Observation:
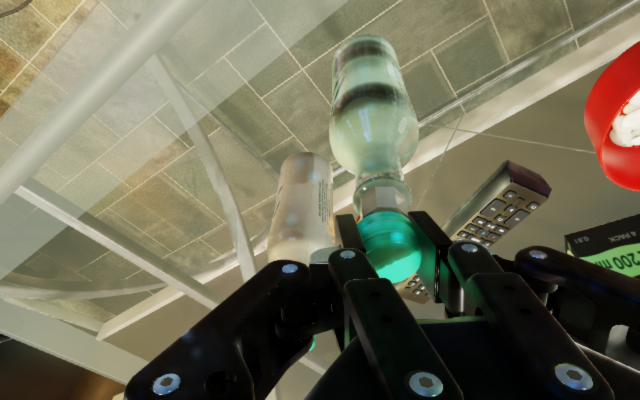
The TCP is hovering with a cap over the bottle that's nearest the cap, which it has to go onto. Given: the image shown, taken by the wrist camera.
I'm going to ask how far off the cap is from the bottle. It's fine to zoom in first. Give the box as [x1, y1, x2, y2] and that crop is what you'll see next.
[340, 180, 450, 290]
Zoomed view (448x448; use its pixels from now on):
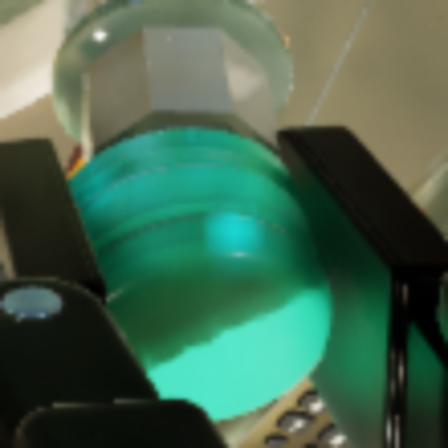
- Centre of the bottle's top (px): (183, 179)
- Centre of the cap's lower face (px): (170, 219)
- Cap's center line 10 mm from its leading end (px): (189, 294)
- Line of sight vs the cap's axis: 47.1°
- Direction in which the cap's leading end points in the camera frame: [-0.06, -0.65, 0.76]

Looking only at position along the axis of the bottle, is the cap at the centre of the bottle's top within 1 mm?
No
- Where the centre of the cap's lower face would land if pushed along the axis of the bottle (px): (166, 183)

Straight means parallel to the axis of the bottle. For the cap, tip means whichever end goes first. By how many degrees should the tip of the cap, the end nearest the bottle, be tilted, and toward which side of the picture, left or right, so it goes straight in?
5.1° to the right

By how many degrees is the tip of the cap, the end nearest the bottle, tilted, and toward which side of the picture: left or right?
5.1° to the left

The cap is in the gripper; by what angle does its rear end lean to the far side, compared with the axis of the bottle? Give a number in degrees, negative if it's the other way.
-0.1

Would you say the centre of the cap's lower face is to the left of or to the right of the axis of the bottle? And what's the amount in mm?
2 mm left
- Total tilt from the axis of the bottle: 5.1°
